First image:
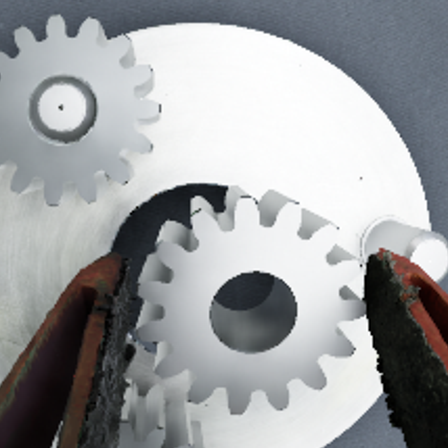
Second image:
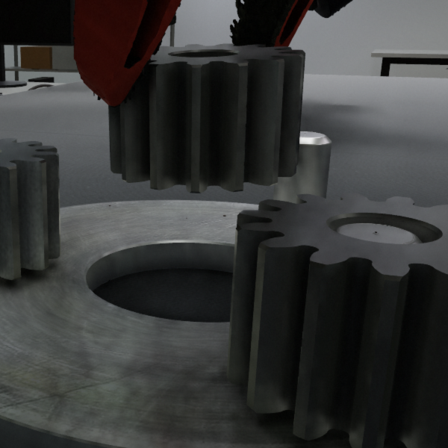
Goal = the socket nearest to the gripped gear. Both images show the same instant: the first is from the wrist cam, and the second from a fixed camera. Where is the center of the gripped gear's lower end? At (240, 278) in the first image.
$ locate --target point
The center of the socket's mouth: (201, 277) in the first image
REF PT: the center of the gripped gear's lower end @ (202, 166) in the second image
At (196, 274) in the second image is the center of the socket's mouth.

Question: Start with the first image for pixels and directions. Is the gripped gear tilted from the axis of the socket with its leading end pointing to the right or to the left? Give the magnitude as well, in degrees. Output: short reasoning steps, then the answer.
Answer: Leading end at (240, 278)
20 mm back along its center line: (250, 304)
If it were straight, that would be at (257, 303)
The difference has a component of 7.0 px to the left
At about 5.29 px/mm, that's 7.0 / 5.29 = 1.3 mm
Its back end leans asin(1.3 / 20) = 4° that way, so its leading end points to the right
Final answer: Right, 4°
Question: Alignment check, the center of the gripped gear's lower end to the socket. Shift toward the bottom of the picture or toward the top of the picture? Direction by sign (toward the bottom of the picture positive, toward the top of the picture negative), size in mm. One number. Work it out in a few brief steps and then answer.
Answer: Leading end at (240, 278), socket at (201, 277)
Gap along the axis ≈ 23.4 mm
Pushed straight in, it lands at (227, 258)
Its miss has a component of 18.5 px toward the top of the picture
Scale that way ≈ 3.61 px/mm
Offset = 18.5 / 3.61 = 5.1 mm
Final answer: 5.1
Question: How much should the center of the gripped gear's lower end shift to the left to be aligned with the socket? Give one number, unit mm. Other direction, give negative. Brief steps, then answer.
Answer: Leading end at (240, 278), socket at (201, 277)
Gap along the axis ≈ 23.4 mm
Pushed straight in, it lands at (227, 258)
Its miss has a component of 25.7 px to the right
Scale that way ≈ 3.73 px/mm
Offset = 25.7 / 3.73 = 6.9 mm
Final answer: 6.9
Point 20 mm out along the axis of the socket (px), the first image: (208, 297)
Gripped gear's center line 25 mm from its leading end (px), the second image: (204, 54)
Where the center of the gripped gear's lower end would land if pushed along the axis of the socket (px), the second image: (198, 262)
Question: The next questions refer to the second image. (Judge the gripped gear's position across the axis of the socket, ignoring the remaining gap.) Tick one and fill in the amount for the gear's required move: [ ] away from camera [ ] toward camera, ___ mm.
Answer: Toward camera, 8.6 mm
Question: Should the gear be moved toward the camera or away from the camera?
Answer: toward the camera
